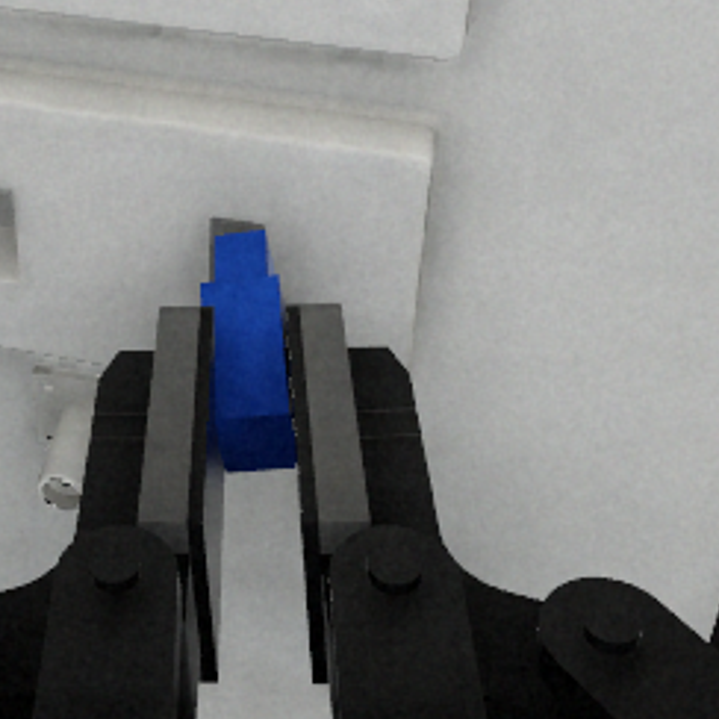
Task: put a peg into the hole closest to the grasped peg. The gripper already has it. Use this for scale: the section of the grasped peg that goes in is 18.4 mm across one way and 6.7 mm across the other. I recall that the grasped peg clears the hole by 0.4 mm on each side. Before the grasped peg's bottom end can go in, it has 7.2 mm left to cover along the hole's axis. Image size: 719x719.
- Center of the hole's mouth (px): (236, 272)
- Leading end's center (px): (252, 282)
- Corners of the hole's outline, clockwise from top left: (209, 216), (264, 224), (261, 326), (208, 317)
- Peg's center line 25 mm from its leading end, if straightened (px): (220, 434)
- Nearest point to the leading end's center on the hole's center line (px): (227, 310)
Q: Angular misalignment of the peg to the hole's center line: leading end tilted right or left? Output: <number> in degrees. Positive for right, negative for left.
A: -10
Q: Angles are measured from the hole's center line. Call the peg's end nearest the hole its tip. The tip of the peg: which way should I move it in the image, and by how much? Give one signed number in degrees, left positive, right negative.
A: -10°
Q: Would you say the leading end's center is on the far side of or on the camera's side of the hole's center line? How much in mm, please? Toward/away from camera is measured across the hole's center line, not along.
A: Camera's side, 6 mm
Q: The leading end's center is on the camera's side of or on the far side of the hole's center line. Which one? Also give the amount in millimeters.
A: Camera's side, 6 mm
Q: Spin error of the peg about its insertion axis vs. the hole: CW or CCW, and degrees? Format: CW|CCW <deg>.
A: CCW 11
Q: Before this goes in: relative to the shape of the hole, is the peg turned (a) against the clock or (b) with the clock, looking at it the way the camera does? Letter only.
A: a
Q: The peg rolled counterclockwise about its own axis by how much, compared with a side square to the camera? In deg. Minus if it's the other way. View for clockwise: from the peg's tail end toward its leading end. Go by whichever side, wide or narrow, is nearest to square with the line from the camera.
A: +8
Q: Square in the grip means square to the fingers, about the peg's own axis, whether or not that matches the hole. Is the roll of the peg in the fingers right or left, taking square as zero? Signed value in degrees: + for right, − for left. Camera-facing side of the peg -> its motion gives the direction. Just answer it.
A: -7
